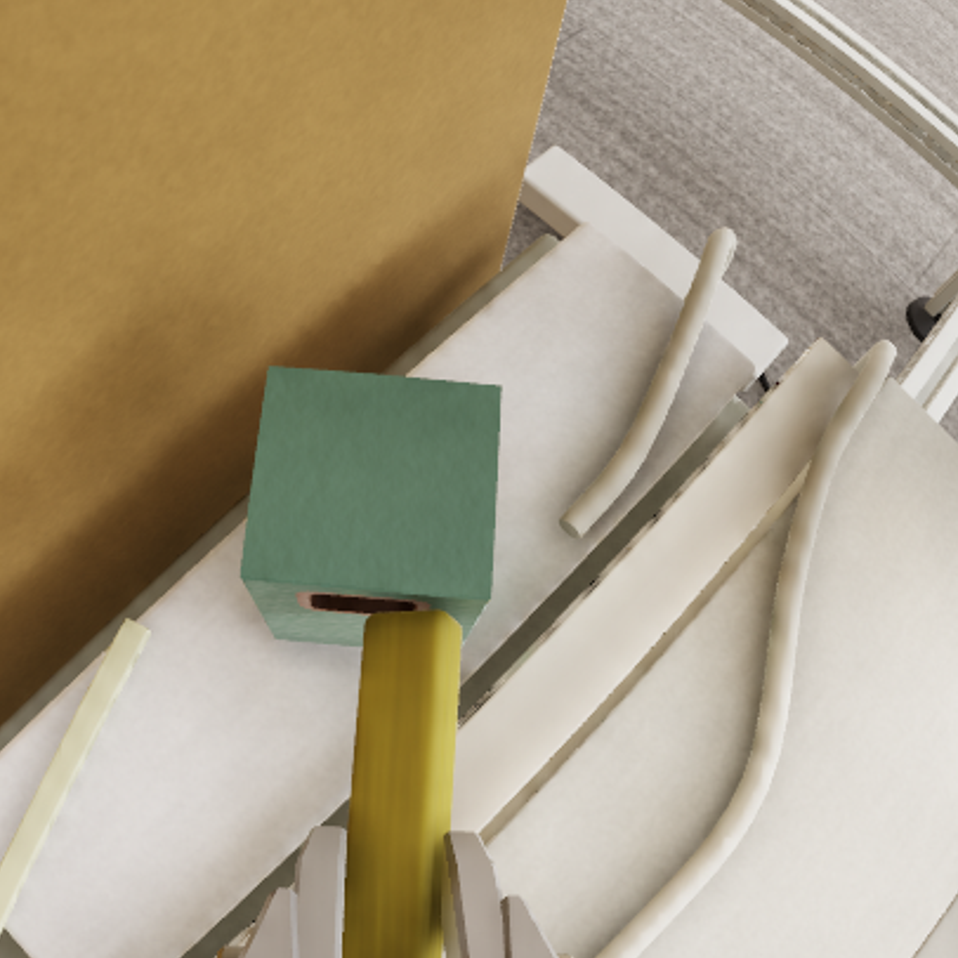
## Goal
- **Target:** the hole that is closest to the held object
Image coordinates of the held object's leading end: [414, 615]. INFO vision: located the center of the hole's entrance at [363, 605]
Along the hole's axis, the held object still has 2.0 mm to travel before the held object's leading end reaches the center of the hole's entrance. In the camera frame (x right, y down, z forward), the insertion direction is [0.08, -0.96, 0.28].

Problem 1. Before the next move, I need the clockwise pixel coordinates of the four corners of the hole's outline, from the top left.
[306, 592], [419, 602], [415, 617], [311, 608]
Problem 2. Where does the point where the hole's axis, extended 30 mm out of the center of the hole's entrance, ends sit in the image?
[350, 746]
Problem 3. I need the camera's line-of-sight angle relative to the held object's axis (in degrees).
74
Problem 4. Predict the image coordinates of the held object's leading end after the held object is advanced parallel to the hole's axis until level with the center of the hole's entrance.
[414, 606]
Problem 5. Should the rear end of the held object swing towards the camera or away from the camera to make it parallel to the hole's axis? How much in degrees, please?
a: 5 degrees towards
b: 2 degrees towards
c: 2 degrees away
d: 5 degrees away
d
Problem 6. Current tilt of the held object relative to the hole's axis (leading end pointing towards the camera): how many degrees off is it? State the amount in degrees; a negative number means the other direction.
-5
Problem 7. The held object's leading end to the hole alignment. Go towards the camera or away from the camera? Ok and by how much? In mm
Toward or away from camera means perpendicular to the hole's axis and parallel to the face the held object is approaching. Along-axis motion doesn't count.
Hard to tell from this view: somewhere between 1.0 mm away and 12.0 mm away. A closer look or another angle would help.
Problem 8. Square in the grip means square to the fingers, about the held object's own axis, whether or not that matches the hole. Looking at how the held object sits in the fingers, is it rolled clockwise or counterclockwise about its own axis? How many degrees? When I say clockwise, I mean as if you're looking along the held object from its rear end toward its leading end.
27 degrees counterclockwise
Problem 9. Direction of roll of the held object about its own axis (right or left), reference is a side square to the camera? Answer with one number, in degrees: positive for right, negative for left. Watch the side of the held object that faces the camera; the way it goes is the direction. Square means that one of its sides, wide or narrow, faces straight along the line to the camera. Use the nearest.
-23
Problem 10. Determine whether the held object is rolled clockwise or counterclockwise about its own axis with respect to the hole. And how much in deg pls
25 degrees counterclockwise
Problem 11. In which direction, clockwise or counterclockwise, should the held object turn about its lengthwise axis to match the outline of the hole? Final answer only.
clockwise
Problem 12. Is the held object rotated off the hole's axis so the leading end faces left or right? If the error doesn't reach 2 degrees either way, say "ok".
ok
